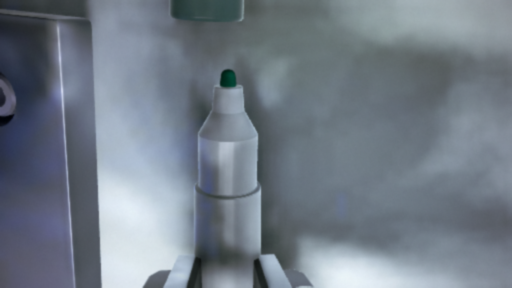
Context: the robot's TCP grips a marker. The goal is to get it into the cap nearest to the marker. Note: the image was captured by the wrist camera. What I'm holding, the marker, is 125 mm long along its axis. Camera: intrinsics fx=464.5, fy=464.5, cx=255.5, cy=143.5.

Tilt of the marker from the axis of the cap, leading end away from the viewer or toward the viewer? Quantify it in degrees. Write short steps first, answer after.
Leading end at (228, 69)
50 mm back along its center line: (227, 253)
If it were straight, that would be at (222, 248)
The difference has a component of 4.7 px toward the viewer
At about 2.01 px/mm, that's 4.7 / 2.01 = 2.3 mm
Its tail end leans asin(2.3 / 50) = 3° that way, so its leading end points away from the viewer
Answer: Away, 3°
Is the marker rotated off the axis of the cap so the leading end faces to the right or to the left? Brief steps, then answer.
Leading end at (228, 69)
50 mm back along its center line: (227, 253)
If it were straight, that would be at (222, 248)
The difference has a component of 5.0 px to the right
At about 3.64 px/mm, that's 5.0 / 3.64 = 1.4 mm
Its tail end leans asin(1.4 / 50) = 2° that way, so its leading end points to the left
Answer: Left
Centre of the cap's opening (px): (206, 18)
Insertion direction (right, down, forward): [0.05, -0.94, -0.33]
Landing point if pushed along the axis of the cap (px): (230, 19)
